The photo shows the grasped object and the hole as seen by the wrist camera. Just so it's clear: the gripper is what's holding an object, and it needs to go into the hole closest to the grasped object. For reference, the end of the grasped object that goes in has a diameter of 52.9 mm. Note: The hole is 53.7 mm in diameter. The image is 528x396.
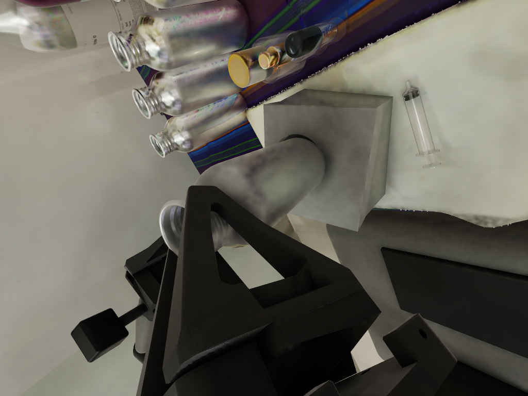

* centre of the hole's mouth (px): (296, 161)
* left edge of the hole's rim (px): (273, 156)
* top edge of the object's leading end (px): (301, 137)
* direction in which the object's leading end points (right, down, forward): [0.48, -0.34, 0.81]
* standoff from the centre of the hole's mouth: 9 mm
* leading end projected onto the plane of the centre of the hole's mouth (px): (302, 162)
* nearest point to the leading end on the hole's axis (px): (292, 163)

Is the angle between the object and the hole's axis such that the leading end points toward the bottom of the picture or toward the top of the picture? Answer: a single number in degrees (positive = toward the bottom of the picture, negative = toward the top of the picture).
4

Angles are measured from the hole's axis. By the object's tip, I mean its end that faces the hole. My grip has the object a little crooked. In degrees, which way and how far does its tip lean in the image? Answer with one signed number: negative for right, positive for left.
3°

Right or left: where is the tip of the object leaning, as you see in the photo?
left

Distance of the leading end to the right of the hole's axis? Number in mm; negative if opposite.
7
